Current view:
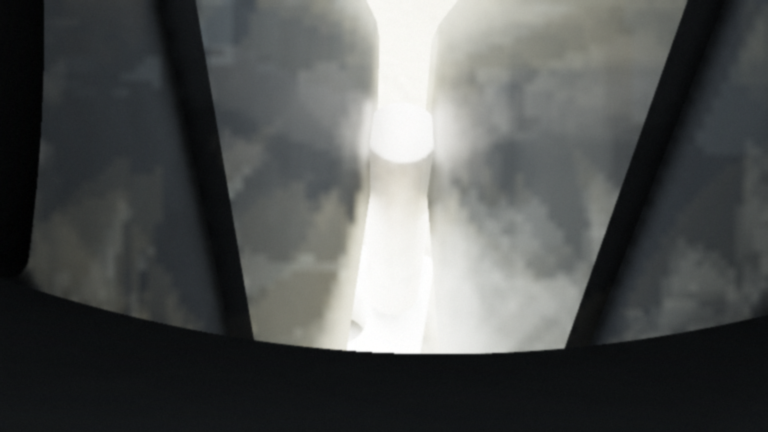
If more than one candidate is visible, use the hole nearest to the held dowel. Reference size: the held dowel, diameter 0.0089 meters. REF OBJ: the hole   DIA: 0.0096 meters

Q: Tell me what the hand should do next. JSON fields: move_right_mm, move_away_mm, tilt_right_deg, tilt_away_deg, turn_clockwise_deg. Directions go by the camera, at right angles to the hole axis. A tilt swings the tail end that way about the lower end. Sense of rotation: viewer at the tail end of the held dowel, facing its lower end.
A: {"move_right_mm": -9.4, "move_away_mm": -2.8, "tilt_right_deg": 0, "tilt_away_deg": -1, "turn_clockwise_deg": 0}
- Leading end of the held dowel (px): (392, 291)
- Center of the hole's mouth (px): (338, 314)
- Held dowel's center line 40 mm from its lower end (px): (400, 166)
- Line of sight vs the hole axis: 21°
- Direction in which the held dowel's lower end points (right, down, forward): [-0.01, 0.48, 0.88]
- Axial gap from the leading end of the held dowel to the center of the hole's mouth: 3.6 mm
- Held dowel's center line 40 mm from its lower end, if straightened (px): (400, 169)
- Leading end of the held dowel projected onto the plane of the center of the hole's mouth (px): (392, 299)
